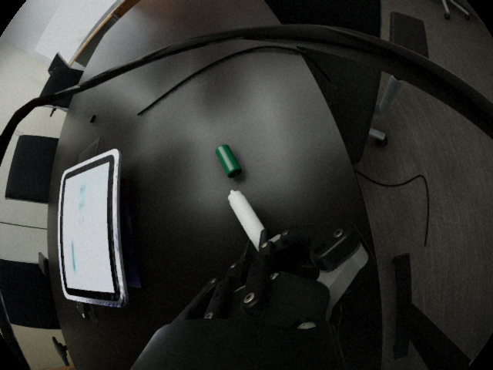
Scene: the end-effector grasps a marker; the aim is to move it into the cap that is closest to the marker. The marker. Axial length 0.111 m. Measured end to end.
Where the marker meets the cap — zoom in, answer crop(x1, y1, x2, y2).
crop(170, 160, 270, 260)
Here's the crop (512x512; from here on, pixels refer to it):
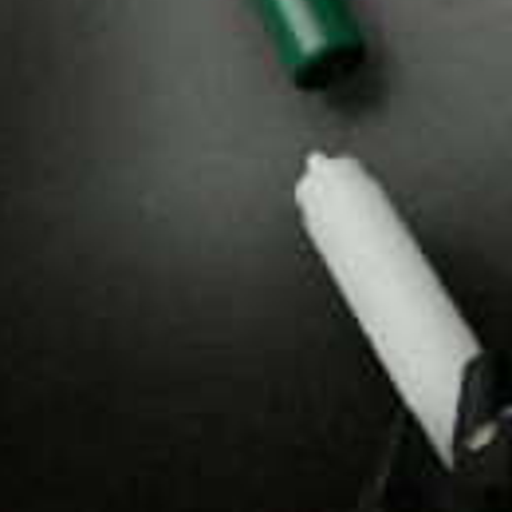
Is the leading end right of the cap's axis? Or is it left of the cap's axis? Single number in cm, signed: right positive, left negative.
-1.22
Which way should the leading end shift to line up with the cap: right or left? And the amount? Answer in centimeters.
1.22 cm right
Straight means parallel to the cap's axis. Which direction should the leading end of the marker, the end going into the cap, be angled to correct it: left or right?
right
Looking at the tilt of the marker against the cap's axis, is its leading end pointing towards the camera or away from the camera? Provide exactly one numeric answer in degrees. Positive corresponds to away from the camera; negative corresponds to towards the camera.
7
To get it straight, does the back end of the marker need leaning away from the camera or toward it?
Away from the camera
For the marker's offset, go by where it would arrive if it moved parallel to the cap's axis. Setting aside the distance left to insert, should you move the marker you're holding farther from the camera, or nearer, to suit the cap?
Farther
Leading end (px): (313, 155)
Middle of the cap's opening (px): (332, 69)
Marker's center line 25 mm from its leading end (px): (370, 252)
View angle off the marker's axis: 60 deg
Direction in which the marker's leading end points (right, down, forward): [-0.48, -0.74, 0.48]
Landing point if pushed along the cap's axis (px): (269, 67)
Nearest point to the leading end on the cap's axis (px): (376, 151)
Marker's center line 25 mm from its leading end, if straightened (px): (367, 260)
